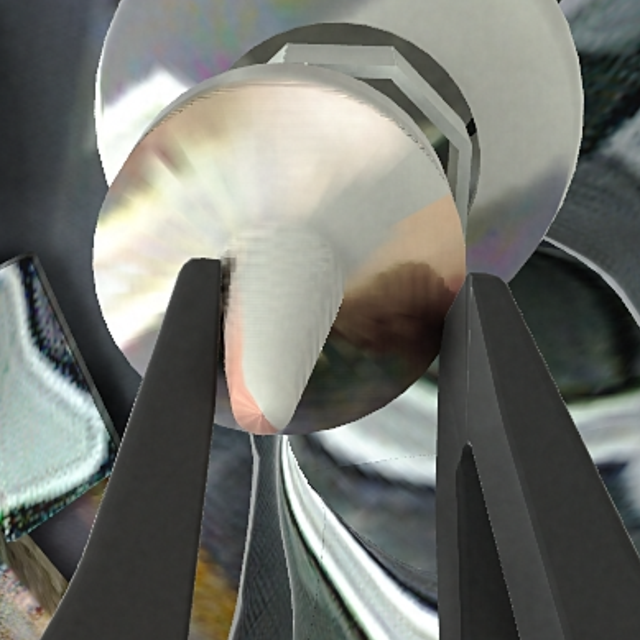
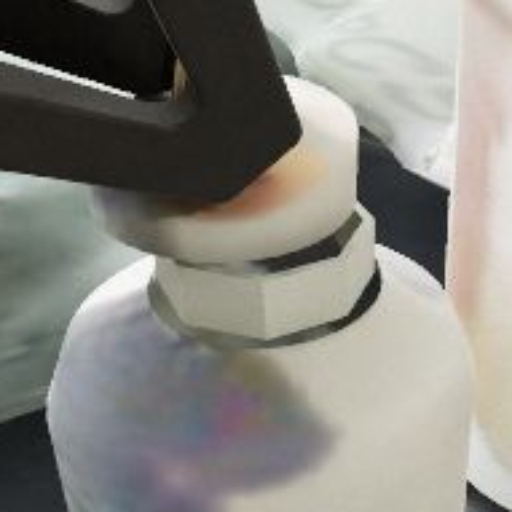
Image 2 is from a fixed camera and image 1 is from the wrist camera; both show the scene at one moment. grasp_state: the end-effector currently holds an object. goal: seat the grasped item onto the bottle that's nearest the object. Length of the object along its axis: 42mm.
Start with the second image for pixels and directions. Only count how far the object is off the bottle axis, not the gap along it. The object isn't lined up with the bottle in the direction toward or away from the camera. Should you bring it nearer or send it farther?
Nearer
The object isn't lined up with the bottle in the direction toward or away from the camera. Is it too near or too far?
Too far
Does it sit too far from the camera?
Yes.
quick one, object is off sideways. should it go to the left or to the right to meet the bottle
to the right
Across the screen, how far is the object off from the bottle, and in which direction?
4.9 mm to the left
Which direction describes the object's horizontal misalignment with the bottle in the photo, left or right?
Left
